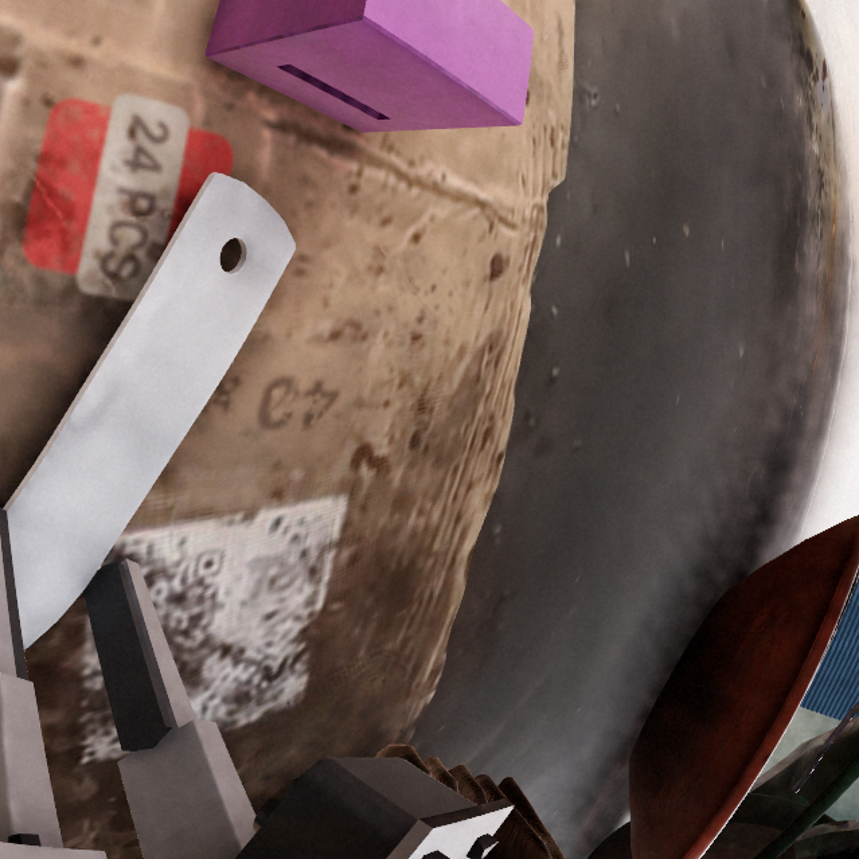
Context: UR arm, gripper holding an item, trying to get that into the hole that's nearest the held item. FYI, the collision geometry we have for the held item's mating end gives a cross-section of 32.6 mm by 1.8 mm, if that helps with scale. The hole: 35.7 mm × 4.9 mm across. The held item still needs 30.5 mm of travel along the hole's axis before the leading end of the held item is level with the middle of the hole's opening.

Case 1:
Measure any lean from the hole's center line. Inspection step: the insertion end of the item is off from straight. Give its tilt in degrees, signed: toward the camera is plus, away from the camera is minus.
-11°
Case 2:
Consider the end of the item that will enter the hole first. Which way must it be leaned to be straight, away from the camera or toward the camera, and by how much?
Toward the camera, 11°
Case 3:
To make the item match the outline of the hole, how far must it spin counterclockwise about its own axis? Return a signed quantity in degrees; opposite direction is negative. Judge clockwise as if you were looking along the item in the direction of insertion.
8
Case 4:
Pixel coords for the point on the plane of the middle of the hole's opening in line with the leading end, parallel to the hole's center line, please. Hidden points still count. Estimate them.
[295, 78]
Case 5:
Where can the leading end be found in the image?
[264, 200]
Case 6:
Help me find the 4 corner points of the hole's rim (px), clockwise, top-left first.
[276, 66], [289, 64], [391, 119], [377, 119]
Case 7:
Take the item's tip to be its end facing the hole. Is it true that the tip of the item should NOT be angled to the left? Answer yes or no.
no
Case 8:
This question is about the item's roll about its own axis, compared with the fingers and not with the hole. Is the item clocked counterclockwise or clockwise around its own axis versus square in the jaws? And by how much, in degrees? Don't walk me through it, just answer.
7° clockwise
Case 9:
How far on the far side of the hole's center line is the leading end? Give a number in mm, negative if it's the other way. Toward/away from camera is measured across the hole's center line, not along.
-4.2
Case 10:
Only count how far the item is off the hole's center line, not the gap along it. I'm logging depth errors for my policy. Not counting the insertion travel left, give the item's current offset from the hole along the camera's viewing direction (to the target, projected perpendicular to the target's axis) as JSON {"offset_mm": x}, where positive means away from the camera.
{"offset_mm": -4.2}
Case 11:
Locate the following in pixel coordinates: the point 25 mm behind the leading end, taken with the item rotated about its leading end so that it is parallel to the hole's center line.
[235, 306]
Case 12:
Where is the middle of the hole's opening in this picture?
[337, 93]
